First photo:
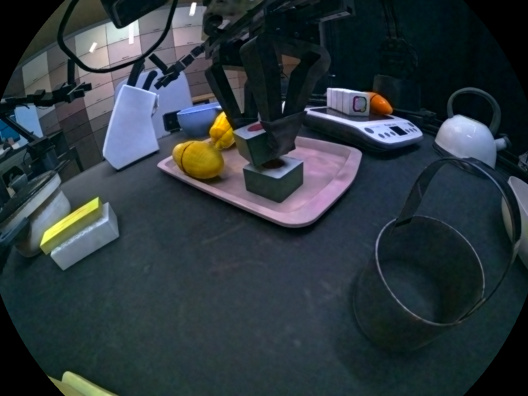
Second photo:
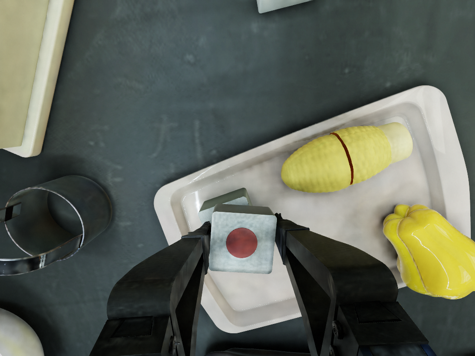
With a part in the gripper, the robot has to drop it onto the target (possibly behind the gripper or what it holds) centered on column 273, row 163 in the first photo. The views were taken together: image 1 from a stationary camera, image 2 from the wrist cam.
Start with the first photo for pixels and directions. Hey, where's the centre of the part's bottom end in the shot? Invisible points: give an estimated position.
(266, 151)

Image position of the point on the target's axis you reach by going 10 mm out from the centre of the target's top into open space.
(272, 151)

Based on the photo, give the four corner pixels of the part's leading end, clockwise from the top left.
(239, 154), (274, 139), (297, 149), (255, 167)

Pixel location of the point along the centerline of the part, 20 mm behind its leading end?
(259, 128)

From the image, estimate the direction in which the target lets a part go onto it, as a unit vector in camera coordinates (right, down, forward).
[0.09, 0.82, 0.57]

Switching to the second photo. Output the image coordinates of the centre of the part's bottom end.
(240, 230)

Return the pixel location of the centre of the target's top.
(229, 226)

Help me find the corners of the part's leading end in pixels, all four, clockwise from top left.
(215, 203), (270, 206), (266, 257), (211, 254)

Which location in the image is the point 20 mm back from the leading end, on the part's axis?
(242, 242)

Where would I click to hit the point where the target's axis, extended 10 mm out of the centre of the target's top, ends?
(228, 233)

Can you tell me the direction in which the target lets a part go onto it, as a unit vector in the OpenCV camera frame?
[0.03, -0.26, 0.97]

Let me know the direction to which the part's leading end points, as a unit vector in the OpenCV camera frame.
[-0.03, -0.11, 0.99]

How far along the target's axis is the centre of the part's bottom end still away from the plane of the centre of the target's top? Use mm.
7.7 mm

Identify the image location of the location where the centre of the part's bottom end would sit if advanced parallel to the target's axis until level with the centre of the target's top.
(241, 225)

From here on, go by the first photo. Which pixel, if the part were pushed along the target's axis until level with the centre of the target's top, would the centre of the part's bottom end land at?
(267, 160)

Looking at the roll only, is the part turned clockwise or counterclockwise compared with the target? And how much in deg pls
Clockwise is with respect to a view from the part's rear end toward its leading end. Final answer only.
clockwise, 25°

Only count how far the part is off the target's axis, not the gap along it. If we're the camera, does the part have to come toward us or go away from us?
toward us

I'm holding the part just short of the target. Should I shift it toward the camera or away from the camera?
I should shift it toward the camera.

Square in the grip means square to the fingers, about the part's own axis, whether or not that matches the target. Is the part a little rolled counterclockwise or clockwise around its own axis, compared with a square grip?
clockwise

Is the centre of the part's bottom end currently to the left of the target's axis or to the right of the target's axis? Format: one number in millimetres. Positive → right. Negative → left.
-4.9

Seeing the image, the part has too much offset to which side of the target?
The left

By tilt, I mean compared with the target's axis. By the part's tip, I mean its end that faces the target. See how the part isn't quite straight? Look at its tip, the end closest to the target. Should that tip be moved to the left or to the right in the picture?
Left

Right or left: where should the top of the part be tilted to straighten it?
right

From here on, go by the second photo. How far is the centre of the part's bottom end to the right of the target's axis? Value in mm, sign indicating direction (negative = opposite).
7.9

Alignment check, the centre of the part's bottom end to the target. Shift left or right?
left
